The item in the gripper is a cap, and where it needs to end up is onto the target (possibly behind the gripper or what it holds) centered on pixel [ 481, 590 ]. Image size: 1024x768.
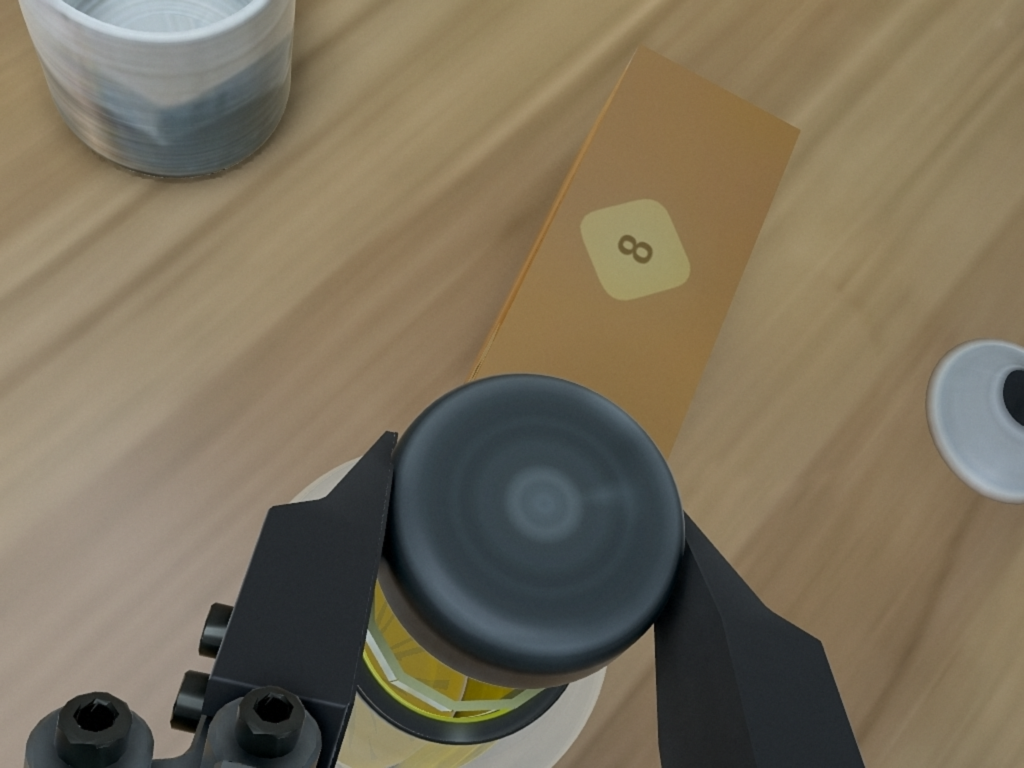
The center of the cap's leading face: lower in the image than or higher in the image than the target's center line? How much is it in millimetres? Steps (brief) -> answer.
Leading end at (519, 537), target at (481, 590)
Gap along the axis ≈ 17.2 mm
Pushed straight on, it lands at (493, 554)
Its miss has a component of 36.2 px toward the top of the picture
Scale that way ≈ 6.7 px/mm
Offset = 36.2 / 6.7 = 5.4 mm
Answer: 5.4 mm higher

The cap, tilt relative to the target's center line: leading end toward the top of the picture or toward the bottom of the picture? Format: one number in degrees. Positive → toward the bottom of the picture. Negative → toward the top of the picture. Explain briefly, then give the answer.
Leading end at (519, 537)
10 mm back along its center line: (537, 512)
If it were straight, that would be at (536, 525)
The difference has a component of 13.2 px toward the top of the picture
At about 7.75 px/mm, that's 13.2 / 7.75 = 1.7 mm
Its rear end leans asin(1.7 / 10) = 10° that way, so its leading end points toward the bottom of the picture
Answer: 10

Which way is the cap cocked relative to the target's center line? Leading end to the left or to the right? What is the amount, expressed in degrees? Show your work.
Leading end at (519, 537)
10 mm back along its center line: (537, 512)
If it were straight, that would be at (536, 525)
The difference has a component of 1.0 px to the right
At about 7.58 px/mm, that's 1.0 / 7.58 = 0.1 mm
Its rear end leans asin(0.1 / 10) = 1° that way, so its leading end points to the left
Answer: 1° left

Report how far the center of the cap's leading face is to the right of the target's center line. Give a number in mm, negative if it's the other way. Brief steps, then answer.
Leading end at (519, 537), target at (481, 590)
Gap along the axis ≈ 17.2 mm
Pushed straight on, it lands at (493, 554)
Its miss has a component of 12.6 px to the right
Scale that way ≈ 6.52 px/mm
Offset = 12.6 / 6.52 = 1.9 mm
Answer: 1.9
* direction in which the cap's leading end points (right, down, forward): [-0.23, 0.44, 0.87]
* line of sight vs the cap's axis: 23°
